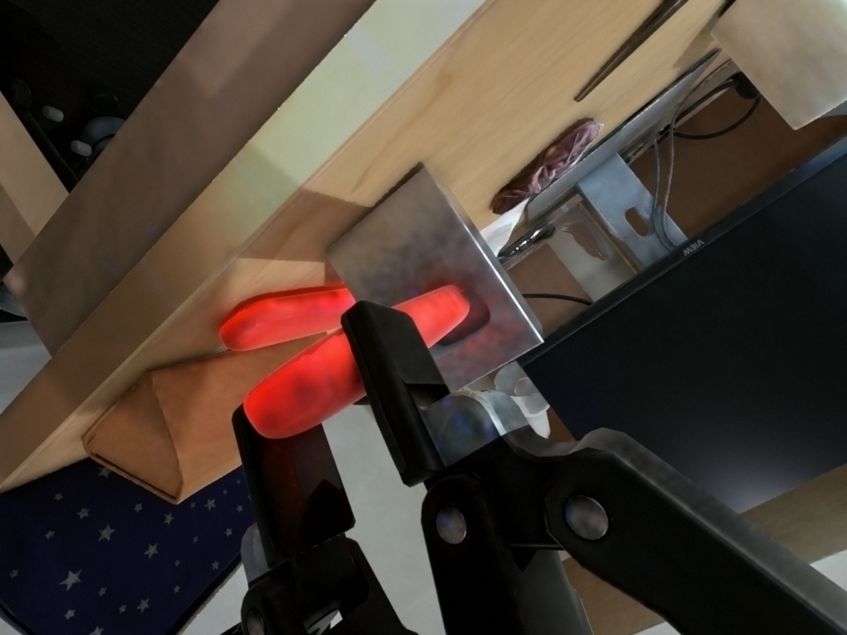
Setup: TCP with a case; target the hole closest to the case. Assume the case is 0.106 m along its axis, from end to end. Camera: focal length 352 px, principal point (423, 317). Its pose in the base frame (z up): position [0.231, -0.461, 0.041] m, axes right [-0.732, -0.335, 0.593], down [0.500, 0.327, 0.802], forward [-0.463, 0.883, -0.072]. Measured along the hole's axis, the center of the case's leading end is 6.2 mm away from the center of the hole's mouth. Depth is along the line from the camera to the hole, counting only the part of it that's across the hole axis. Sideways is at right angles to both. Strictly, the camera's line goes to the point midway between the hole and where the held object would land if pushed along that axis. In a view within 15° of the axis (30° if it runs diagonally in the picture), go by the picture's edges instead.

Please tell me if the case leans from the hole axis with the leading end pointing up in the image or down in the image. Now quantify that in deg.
1 degree up
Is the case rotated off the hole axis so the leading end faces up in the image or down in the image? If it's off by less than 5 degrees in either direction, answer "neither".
neither
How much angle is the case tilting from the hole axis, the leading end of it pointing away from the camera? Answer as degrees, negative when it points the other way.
0
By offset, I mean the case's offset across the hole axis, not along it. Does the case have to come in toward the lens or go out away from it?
in
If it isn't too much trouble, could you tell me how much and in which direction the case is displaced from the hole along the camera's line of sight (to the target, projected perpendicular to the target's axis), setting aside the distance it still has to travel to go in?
3.2 mm away from the camera
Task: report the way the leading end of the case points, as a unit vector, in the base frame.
[-0.72, 0.69, -0.02]
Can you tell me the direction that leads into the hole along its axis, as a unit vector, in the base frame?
[-0.73, 0.69, 0.00]
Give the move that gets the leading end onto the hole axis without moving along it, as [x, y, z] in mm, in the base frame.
[-1.6, -1.7, 7.7]
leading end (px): (428, 319)
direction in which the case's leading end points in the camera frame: [0.28, -0.15, 0.95]
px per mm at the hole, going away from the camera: 1.9
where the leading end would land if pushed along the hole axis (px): (432, 317)
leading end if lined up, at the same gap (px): (442, 329)
